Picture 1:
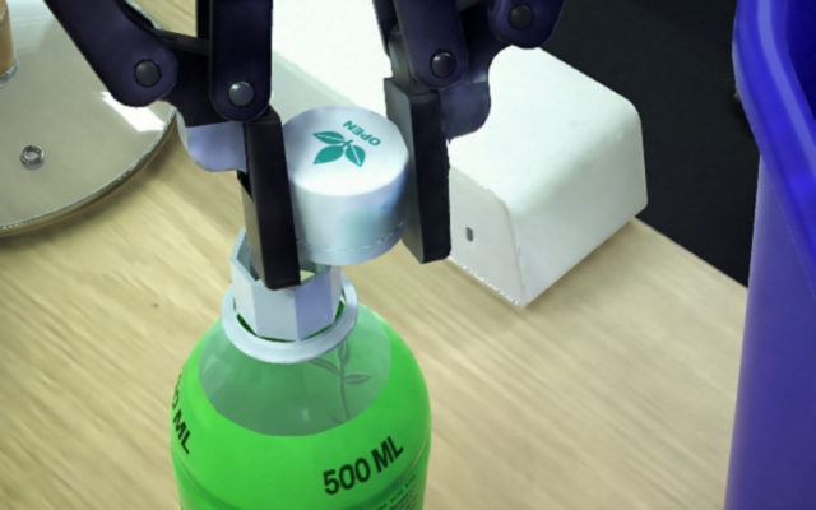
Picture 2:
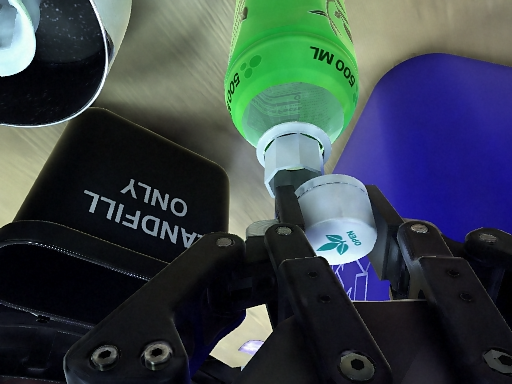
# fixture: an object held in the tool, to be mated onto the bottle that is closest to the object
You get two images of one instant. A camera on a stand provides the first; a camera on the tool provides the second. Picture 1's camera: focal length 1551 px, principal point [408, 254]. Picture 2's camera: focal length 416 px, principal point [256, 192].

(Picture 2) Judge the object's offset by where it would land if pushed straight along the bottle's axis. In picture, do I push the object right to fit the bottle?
No
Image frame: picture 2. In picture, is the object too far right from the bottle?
Yes
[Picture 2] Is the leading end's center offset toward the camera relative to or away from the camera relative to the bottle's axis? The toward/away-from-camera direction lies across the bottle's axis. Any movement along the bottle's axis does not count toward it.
away
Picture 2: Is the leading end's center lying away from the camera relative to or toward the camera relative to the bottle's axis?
away
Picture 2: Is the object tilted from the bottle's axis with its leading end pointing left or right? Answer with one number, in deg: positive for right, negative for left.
-3
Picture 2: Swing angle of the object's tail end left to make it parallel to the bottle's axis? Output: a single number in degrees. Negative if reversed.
+3
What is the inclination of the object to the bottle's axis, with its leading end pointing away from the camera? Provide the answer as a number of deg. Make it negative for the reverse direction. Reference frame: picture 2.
+1
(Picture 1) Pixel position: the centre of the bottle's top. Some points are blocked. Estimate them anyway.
[284, 250]
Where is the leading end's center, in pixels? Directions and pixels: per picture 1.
[339, 219]
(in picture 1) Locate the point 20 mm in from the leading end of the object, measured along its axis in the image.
[340, 149]
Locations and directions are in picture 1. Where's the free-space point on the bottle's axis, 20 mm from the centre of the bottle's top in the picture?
[278, 185]
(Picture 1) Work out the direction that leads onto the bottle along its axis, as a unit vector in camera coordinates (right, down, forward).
[0.01, 0.69, 0.73]
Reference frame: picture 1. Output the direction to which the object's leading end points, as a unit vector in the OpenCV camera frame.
[-0.04, 0.72, 0.70]
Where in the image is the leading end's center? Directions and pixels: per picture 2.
[328, 199]
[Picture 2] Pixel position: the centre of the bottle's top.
[295, 184]
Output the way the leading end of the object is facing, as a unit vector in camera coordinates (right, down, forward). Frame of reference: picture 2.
[-0.03, -0.75, 0.66]
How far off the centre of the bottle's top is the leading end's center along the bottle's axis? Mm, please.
7 mm
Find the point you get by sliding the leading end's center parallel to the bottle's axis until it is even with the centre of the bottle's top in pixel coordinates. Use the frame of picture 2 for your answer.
[327, 186]
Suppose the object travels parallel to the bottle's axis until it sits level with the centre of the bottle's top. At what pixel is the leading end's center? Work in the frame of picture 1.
[341, 240]
